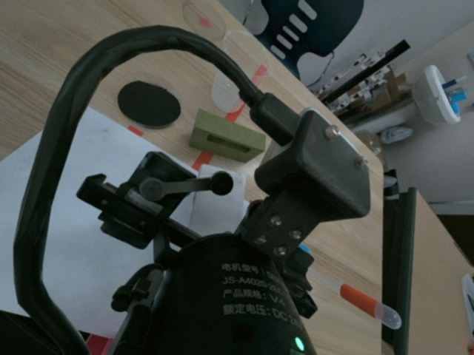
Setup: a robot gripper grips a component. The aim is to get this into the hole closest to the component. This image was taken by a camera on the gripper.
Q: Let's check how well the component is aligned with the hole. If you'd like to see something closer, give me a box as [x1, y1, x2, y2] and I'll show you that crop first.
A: [170, 80, 340, 250]
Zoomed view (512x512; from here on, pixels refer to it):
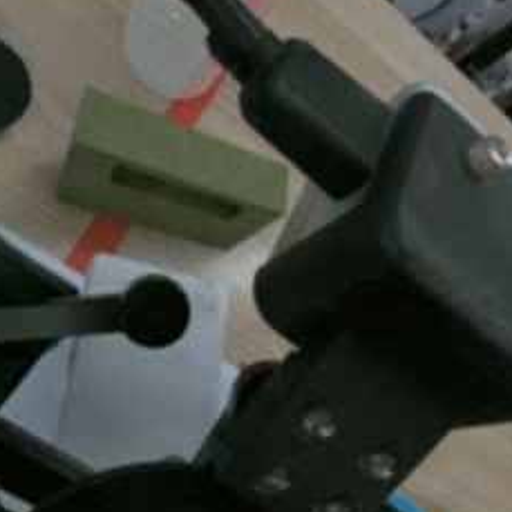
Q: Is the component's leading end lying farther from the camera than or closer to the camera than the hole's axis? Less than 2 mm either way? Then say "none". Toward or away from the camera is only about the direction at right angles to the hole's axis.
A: Closer
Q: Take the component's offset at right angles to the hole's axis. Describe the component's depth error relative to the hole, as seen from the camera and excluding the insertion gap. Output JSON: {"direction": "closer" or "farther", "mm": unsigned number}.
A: {"direction": "closer", "mm": 10.9}
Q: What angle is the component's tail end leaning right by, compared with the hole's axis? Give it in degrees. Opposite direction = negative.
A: 0
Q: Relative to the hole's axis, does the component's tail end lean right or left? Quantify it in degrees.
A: 0°
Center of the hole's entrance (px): (178, 194)
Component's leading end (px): (162, 271)
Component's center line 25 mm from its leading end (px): (154, 326)
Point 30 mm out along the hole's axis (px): (169, 250)
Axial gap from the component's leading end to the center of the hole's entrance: 44.3 mm
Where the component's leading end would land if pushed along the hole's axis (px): (176, 182)
